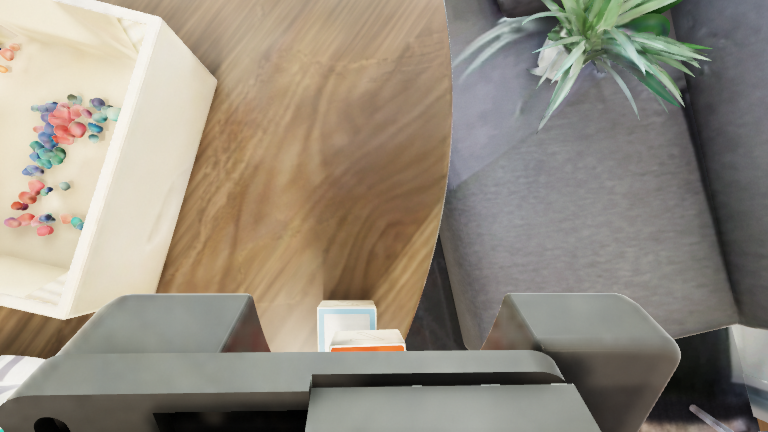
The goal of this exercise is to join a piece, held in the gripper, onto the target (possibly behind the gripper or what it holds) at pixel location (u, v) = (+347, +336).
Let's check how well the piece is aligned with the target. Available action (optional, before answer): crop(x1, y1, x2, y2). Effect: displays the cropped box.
crop(290, 242, 480, 432)
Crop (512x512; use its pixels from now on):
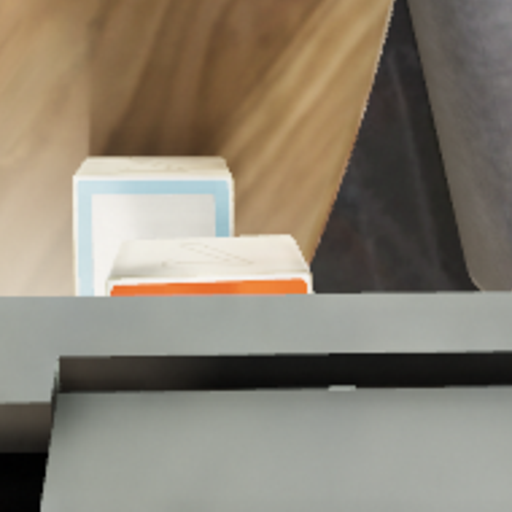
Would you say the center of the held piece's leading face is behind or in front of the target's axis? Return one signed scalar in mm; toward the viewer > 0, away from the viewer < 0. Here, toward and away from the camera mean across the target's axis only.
-7.8
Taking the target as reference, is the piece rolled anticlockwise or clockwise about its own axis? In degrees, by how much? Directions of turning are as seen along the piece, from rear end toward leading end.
1° anticlockwise
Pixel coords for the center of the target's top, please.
(154, 255)
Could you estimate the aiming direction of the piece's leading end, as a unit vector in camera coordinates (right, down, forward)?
[-0.05, 0.08, 1.00]
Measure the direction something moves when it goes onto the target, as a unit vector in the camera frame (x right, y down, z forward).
[-0.06, 0.07, 1.00]
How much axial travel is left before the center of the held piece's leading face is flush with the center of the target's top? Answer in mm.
Unclear from nearly end-on: probably 11 to 31 mm. A side view would settle it.
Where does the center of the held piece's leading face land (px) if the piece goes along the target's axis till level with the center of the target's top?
(208, 301)
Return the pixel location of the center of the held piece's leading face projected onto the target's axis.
(150, 276)
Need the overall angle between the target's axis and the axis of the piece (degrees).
0
